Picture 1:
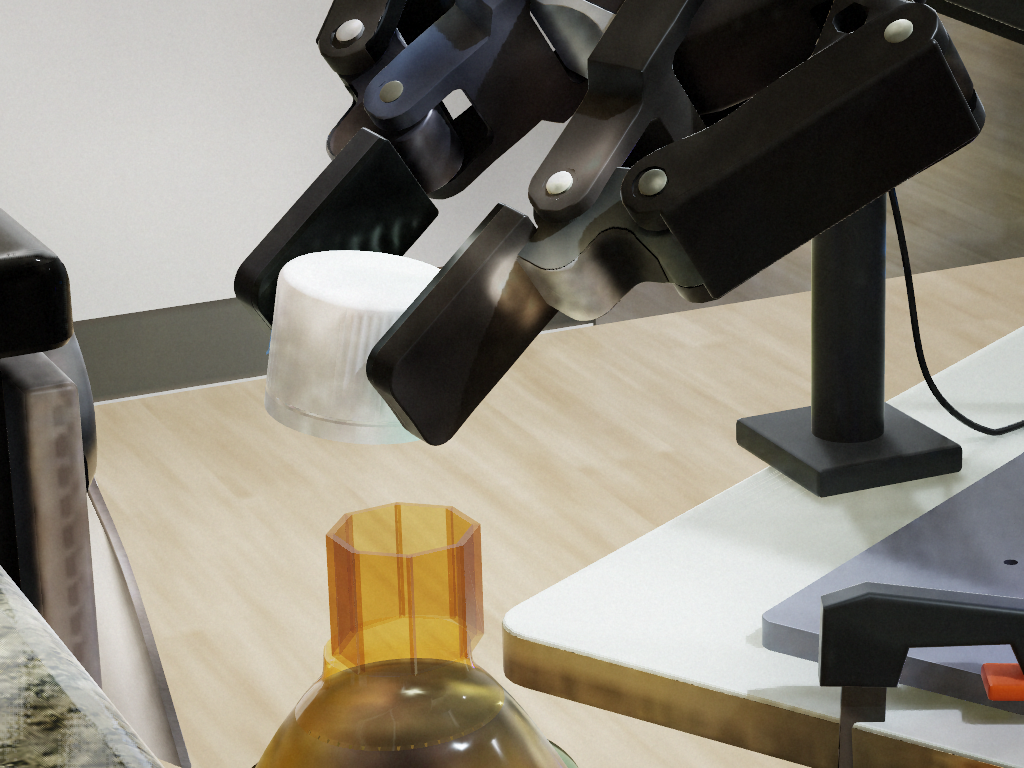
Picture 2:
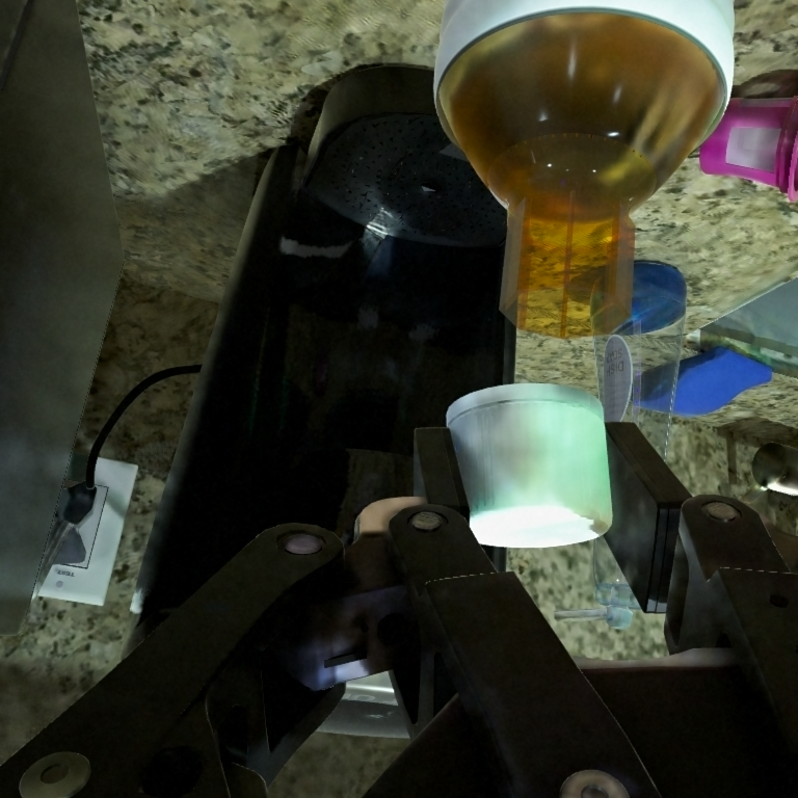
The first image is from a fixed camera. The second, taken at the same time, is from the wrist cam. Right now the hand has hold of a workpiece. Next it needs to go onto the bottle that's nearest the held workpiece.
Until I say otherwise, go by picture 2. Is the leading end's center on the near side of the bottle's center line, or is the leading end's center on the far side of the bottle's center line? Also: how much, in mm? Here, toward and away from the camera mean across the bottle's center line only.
3 mm to the far side

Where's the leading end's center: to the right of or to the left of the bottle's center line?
left

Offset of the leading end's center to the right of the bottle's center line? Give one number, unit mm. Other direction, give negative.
-7

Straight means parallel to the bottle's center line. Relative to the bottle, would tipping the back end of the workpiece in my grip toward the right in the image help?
No

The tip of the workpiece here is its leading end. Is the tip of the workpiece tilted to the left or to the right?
The tip is tilted to the left.

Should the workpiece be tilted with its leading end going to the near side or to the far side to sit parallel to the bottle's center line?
near side

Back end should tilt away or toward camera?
away

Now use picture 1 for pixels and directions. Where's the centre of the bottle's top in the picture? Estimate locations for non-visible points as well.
(403, 529)

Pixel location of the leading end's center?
(356, 411)

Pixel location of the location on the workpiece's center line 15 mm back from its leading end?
(363, 329)

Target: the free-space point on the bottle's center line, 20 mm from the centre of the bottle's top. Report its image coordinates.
(398, 420)

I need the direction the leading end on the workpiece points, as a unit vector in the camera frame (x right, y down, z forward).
[-0.11, 0.93, 0.34]

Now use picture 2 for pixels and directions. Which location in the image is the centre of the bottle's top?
(563, 313)

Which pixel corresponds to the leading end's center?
(523, 413)

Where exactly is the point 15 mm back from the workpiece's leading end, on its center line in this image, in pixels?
(526, 483)

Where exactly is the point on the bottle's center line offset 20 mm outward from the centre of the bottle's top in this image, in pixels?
(556, 404)

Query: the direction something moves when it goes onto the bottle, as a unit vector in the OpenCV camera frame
[0.13, -0.94, 0.31]

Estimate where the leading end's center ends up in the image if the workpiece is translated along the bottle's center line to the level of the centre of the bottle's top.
(531, 318)

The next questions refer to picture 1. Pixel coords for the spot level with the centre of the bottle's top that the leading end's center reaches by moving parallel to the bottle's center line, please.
(361, 527)
